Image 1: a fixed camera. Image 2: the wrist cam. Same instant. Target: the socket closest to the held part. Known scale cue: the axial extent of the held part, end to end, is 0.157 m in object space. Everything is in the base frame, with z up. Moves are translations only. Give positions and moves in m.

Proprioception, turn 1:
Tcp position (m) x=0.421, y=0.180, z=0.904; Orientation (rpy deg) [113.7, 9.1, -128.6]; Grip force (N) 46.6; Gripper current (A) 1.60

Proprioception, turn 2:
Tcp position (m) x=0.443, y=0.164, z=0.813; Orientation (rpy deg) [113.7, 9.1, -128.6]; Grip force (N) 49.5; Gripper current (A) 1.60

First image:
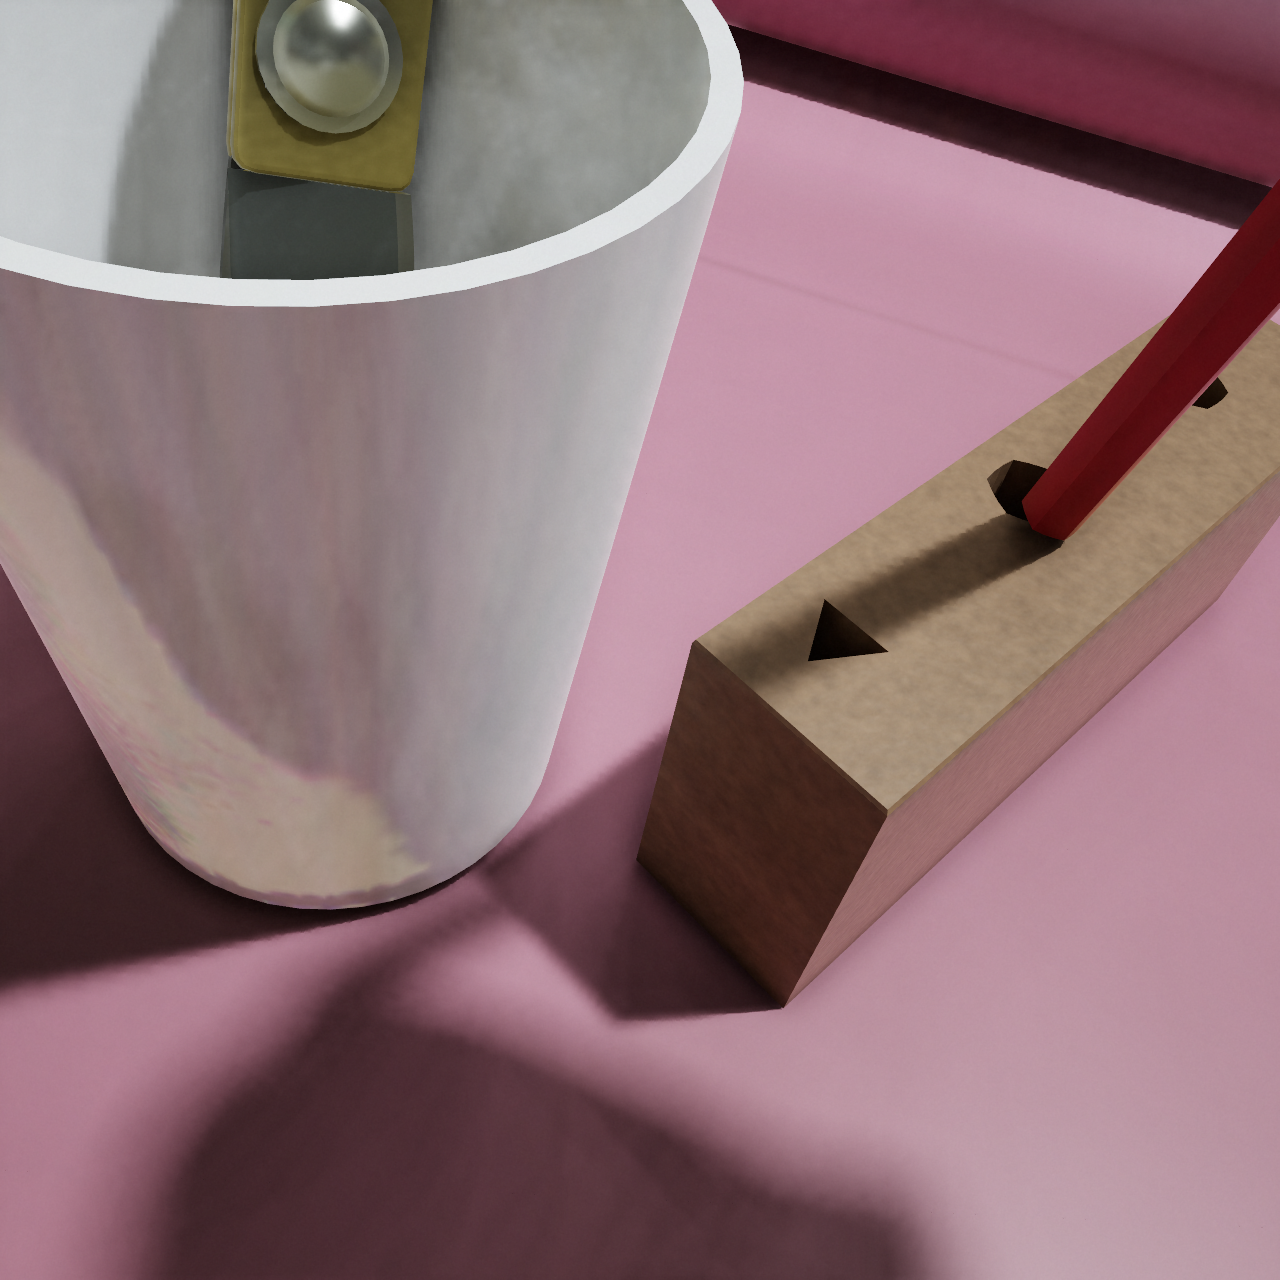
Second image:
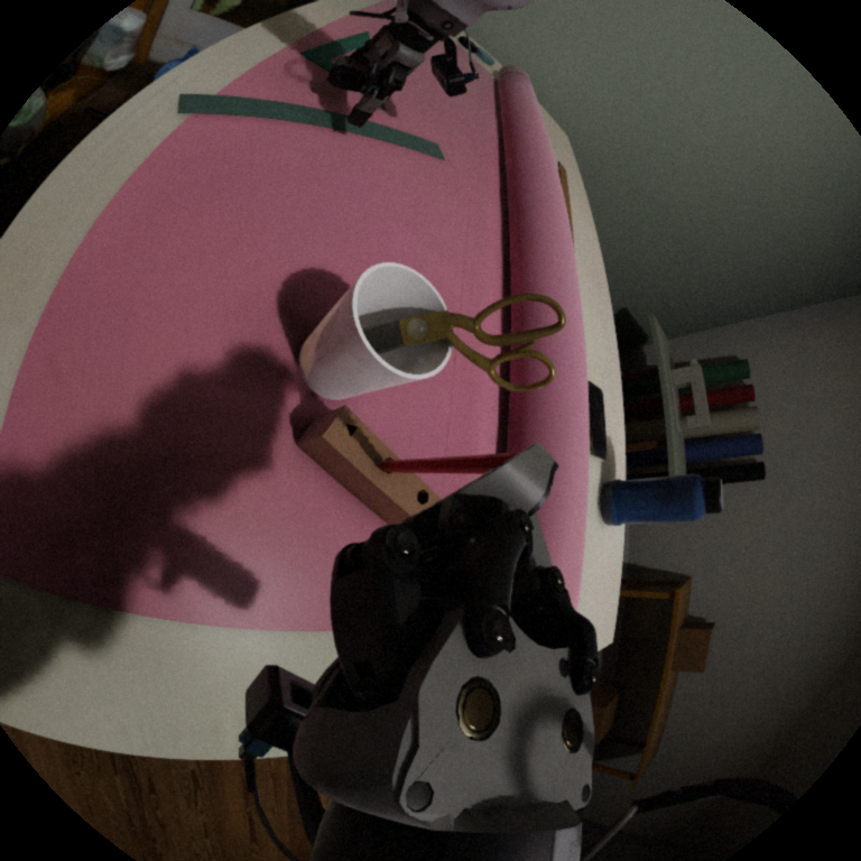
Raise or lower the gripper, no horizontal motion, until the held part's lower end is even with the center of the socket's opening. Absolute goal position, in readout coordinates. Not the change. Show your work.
Now at x=0.443, y=0.164, z=0.813
Move by x=0.000, y=0.000, z=-0.003
x: 0.443 + 0.000 = 0.443
y: 0.164 + 0.000 = 0.164
z: 0.813 - 0.003 = 0.810
=> x=0.443, y=0.164, z=0.810

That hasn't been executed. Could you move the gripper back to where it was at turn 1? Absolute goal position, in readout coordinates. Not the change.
x=0.421, y=0.180, z=0.904
